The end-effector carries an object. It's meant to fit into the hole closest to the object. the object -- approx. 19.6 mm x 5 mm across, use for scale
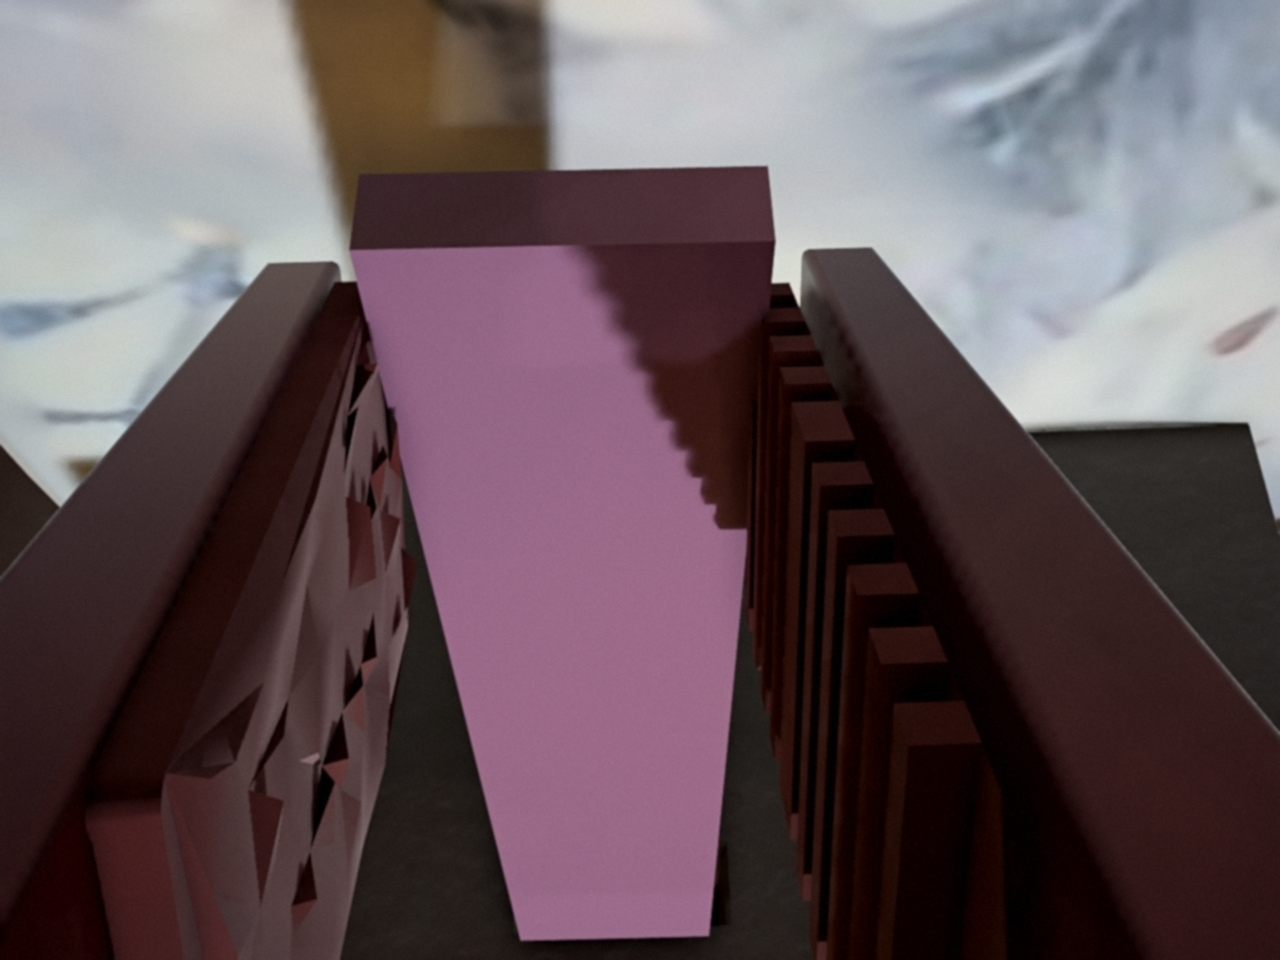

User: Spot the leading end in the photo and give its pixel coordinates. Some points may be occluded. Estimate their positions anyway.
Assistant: (614, 914)
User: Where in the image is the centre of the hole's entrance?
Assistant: (621, 886)
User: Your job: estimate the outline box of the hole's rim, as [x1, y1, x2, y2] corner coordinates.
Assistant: [514, 841, 732, 933]
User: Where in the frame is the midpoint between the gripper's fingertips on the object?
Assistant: (577, 450)
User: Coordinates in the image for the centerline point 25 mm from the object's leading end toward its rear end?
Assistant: (608, 824)
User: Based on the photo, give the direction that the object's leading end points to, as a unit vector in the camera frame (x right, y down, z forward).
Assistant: [0.01, 0.57, 0.82]
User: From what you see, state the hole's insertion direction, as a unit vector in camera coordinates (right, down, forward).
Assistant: [0.00, 0.46, 0.89]
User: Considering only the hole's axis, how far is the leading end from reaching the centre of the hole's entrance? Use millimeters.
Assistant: Hard to tell when looking along the axis: about 0 to 18 mm. A look from the side would settle it.
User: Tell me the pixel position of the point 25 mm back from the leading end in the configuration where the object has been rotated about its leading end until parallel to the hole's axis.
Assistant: (610, 859)
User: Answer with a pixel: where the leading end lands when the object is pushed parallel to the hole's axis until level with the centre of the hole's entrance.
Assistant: (615, 924)
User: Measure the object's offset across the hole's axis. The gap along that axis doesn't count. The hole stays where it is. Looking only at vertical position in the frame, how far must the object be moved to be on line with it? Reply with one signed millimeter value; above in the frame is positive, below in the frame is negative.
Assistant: +4.0 mm
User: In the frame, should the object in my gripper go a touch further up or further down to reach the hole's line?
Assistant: up
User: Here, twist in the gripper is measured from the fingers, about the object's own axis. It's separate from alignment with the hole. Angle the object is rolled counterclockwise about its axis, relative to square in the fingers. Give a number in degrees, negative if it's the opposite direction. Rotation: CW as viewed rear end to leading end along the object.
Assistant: -1
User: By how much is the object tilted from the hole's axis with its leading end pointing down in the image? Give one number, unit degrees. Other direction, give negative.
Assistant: +7
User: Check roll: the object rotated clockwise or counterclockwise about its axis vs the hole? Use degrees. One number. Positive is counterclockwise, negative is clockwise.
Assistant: -1
